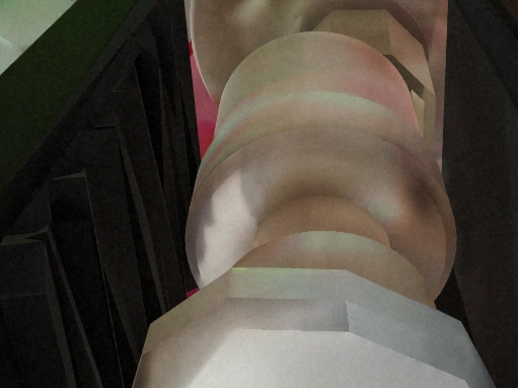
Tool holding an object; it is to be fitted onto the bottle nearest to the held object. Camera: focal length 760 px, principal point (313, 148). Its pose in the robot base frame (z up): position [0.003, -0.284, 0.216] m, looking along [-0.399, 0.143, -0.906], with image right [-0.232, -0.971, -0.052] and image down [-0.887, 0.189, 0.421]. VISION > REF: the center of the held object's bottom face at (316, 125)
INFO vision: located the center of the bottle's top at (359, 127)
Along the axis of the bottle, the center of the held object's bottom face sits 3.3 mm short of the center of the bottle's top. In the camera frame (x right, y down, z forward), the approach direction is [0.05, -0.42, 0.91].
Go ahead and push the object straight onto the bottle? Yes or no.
No. Tilt the object's tail end 2° left and 3° to the near side, pivoting on its leading end. Move the object 5.3 mm right and 1.5 mm to the far side. Then slide it straight on.

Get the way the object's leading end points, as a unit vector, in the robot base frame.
[0.06, 0.02, -1.00]

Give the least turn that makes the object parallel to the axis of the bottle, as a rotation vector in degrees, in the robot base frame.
[-1, 4, 0]

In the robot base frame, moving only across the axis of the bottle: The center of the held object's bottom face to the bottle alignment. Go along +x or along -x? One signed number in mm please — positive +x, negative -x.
-2.8
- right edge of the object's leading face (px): (414, 128)
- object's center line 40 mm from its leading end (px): (310, 365)
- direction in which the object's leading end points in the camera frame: [0.01, -0.47, 0.88]
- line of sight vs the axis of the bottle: 23°
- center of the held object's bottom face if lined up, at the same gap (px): (359, 138)
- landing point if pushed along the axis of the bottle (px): (317, 114)
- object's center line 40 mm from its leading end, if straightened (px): (289, 340)
